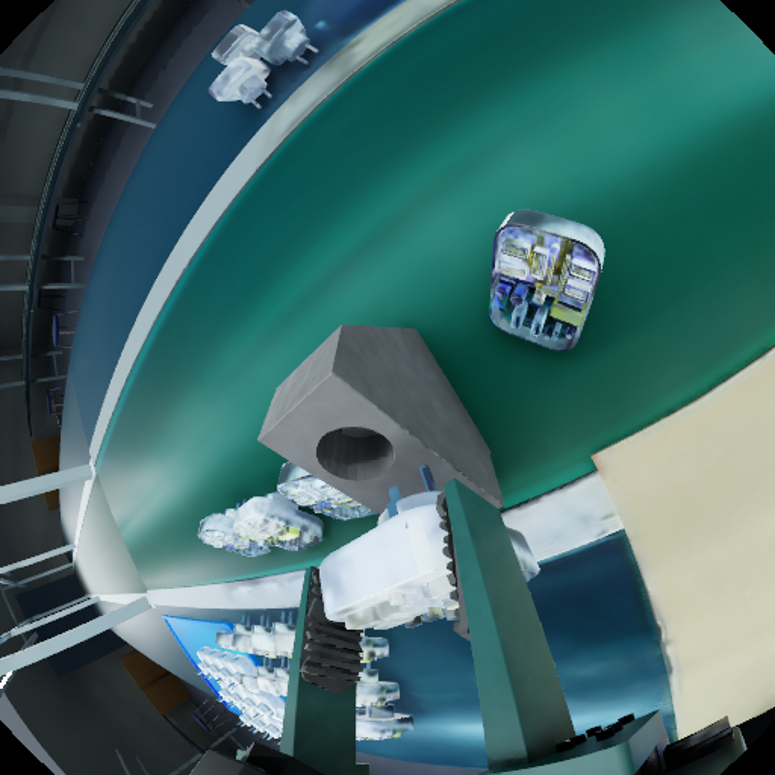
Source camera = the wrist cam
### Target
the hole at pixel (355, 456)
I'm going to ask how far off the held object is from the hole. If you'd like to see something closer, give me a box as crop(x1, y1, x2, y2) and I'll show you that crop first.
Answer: crop(220, 340, 570, 690)
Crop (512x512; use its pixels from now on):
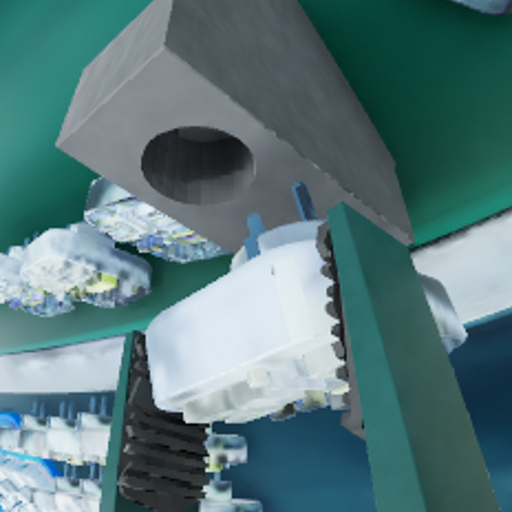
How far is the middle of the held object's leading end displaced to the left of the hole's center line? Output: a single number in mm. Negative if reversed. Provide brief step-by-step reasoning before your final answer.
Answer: Leading end at [274, 199], hole at [198, 169]
Gap along the axis ≈ 18.5 mm
Pushed straight in, it lands at [271, 157]
Its miss has a component of 73.5 px to the right
Scale that way ≈ 2.94 px/mm
Offset = 73.5 / 2.94 = 25.0 mm
Answer: -25.0
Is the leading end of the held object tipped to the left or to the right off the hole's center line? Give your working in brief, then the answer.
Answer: Leading end at [274, 199]
50 mm back along its center line: [320, 349]
If it were straight, that would be at [285, 348]
The difference has a component of 38.2 px to the right
At about 3.87 px/mm, that's 38.2 / 3.87 = 9.9 mm
Its rear end leans asin(9.9 / 50) = 11° that way, so its leading end points to the left
Answer: left
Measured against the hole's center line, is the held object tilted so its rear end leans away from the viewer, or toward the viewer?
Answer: away
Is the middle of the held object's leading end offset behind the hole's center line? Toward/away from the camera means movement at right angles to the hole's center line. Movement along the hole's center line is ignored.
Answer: no
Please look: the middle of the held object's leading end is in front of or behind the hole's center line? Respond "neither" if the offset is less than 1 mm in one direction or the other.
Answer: in front
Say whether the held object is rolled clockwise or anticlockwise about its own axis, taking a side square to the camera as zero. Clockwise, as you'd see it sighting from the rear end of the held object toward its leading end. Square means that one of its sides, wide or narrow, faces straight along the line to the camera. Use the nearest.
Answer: anticlockwise
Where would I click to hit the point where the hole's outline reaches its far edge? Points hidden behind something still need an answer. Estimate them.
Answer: [200, 205]
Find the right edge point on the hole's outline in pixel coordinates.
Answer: [257, 169]
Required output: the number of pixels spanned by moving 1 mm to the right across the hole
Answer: 2.9
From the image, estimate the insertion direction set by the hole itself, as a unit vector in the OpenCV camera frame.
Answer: [-0.02, -0.59, 0.81]
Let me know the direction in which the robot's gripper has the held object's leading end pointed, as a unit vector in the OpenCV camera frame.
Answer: [-0.21, -0.65, 0.73]
